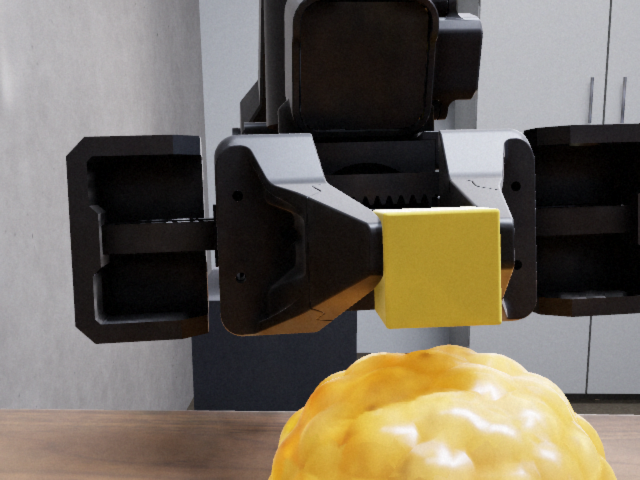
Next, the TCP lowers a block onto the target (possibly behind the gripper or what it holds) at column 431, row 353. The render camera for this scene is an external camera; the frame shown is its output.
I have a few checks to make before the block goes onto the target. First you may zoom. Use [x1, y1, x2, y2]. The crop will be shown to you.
[300, 150, 560, 410]
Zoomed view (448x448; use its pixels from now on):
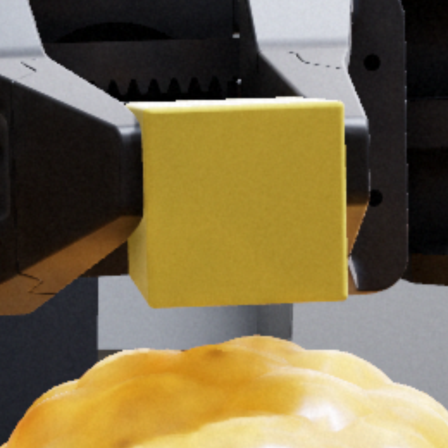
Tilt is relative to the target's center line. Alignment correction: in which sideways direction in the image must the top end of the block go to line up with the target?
Right
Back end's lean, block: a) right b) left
b
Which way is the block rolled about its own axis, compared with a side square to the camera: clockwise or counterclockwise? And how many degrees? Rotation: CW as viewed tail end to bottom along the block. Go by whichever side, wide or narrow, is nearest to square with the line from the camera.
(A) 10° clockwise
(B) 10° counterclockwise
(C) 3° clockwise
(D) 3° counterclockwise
B
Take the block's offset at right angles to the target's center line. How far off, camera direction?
3 mm too close to the camera.
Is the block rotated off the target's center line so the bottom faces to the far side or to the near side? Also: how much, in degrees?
Near side, 7°
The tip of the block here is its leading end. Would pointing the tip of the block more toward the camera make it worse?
Yes
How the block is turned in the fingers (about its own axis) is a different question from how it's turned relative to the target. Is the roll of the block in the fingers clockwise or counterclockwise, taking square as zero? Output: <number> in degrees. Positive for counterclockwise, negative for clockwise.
-6
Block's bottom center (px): (231, 289)
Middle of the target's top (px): (226, 350)
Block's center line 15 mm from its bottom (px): (228, 175)
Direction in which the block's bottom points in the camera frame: [0.03, 1.00, 0.06]
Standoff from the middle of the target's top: 9 mm
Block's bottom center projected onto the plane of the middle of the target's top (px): (229, 357)
